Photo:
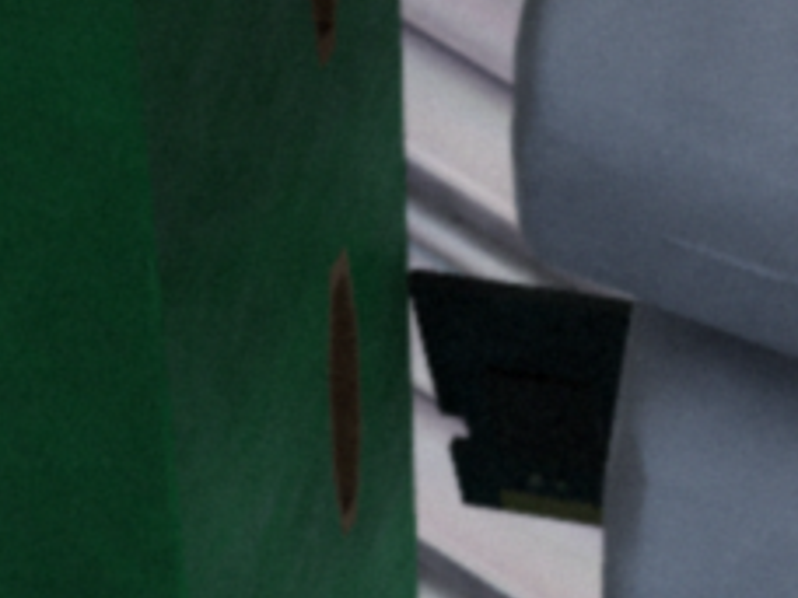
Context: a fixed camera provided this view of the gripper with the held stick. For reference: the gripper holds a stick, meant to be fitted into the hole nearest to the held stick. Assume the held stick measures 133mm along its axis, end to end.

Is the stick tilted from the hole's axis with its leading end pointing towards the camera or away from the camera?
Away
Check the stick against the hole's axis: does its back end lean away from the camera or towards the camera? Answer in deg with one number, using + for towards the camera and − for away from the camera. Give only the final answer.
4
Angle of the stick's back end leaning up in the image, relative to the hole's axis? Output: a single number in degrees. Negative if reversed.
11
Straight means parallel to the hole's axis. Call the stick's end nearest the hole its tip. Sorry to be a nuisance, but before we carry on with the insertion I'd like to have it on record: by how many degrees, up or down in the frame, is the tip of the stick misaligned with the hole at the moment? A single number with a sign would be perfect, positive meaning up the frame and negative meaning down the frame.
-11°
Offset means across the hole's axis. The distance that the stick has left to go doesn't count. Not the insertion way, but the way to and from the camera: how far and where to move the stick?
14 mm closer to the camera
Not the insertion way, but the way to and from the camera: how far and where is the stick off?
14 mm too far from the camera
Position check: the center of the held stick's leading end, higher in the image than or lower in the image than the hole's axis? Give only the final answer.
Higher
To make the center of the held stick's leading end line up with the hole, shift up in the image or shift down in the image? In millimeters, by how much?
3 mm down
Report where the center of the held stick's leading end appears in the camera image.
(436,389)
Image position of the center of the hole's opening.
(344,396)
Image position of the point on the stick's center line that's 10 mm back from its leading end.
(550,408)
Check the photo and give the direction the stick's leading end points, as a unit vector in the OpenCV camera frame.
[-0.93, -0.16, 0.32]
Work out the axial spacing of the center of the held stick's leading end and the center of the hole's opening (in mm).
3
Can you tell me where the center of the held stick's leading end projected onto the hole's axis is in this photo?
(378,410)
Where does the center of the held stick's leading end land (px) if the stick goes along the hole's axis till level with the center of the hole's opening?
(404,376)
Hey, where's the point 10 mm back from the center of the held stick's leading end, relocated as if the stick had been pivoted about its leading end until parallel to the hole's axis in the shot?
(545,432)
